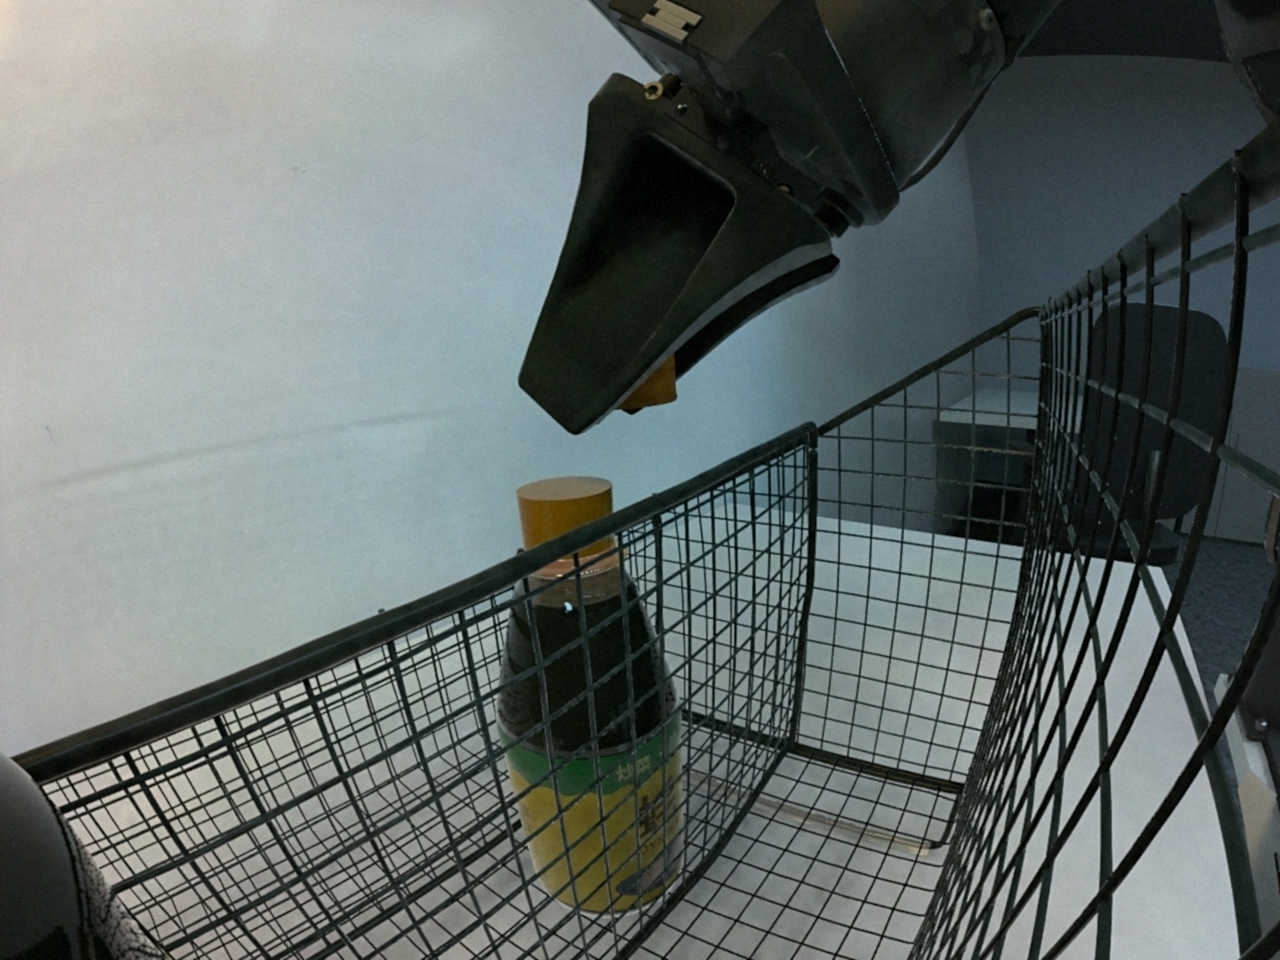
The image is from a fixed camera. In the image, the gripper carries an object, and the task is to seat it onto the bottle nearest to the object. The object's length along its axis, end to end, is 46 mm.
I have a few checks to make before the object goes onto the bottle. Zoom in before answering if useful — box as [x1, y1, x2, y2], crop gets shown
[470, 320, 790, 640]
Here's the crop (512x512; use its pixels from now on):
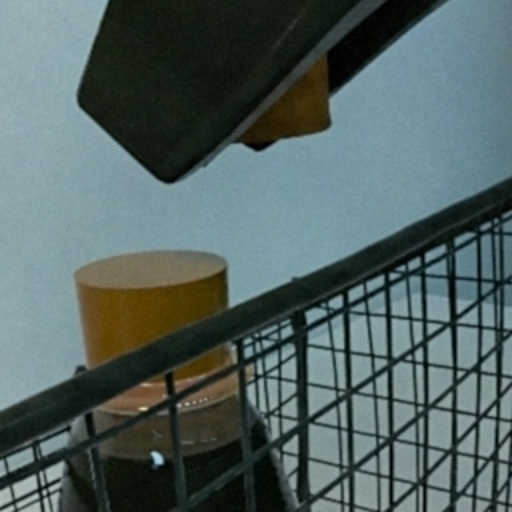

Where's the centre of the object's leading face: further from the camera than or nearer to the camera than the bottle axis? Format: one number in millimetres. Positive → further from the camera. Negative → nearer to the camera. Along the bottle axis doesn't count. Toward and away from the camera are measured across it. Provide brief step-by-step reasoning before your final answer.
Bottom at [238, 132], bottle at [150, 267]
Gap along the axis ≈ 20.3 mm
Pushed straight on, it lands at [246, 252]
Its miss has a component of 7.3 px further from the camera
Scale that way ≈ 1.38 px/mm
Offset = 7.3 / 1.38 = 5.3 mm
=> 5.3

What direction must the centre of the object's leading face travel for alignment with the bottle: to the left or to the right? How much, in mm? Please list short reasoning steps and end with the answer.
Bottom at [238, 132], bottle at [150, 267]
Gap along the axis ≈ 20.3 mm
Pushed straight on, it lands at [246, 252]
Its miss has a component of 96.6 px to the right
Scale that way ≈ 6.06 px/mm
Offset = 96.6 / 6.06 = 15.9 mm
=> left, 15.9 mm
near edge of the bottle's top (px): [147, 287]
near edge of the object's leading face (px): [244, 143]
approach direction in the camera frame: [0.06, 0.97, 0.23]
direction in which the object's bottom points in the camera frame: [0.06, 0.97, 0.25]
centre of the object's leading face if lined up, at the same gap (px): [139, 142]
